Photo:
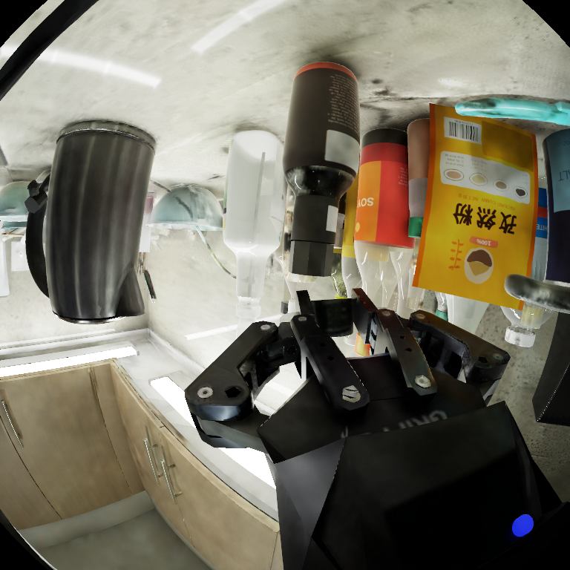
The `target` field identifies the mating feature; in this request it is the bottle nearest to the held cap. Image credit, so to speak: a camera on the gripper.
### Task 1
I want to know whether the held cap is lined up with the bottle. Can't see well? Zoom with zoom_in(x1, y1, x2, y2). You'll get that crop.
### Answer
zoom_in(250, 240, 400, 390)
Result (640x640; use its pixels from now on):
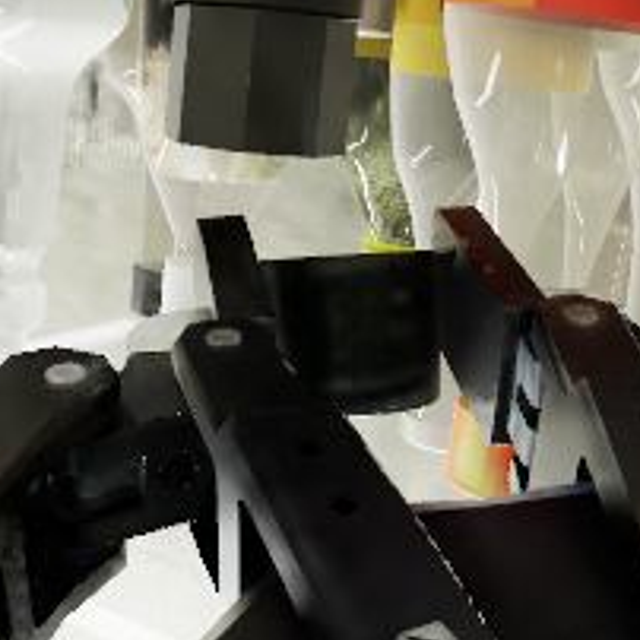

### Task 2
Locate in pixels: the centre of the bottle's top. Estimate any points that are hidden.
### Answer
(253, 145)

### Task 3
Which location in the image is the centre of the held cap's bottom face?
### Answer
(333, 256)

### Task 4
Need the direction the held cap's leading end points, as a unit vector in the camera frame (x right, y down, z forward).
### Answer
[-0.06, -1.00, 0.08]

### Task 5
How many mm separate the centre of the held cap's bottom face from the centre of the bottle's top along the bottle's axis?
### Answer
17 mm

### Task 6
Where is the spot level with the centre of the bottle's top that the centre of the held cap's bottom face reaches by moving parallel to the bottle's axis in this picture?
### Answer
(344, 153)

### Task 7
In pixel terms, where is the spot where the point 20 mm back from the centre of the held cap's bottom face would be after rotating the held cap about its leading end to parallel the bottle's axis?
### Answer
(318, 375)

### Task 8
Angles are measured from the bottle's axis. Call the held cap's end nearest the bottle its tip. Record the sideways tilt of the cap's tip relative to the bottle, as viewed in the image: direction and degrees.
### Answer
Left, 10°

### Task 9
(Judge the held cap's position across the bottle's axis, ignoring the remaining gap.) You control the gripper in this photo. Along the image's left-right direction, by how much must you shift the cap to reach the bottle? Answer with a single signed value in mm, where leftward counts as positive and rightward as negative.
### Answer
+14 mm

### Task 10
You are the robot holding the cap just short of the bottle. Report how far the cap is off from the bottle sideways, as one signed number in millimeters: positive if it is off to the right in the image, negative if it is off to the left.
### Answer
+14 mm

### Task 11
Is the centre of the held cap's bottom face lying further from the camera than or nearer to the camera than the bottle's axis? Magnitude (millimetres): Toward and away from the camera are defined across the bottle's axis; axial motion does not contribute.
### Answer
Hard to tell from this view: somewhere between 16 mm nearer and 6 mm further. I'd look again from closer, or from another side.

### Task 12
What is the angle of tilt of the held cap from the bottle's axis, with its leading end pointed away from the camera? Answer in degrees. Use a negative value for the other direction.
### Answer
11

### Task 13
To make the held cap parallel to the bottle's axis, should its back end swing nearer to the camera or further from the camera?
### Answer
further
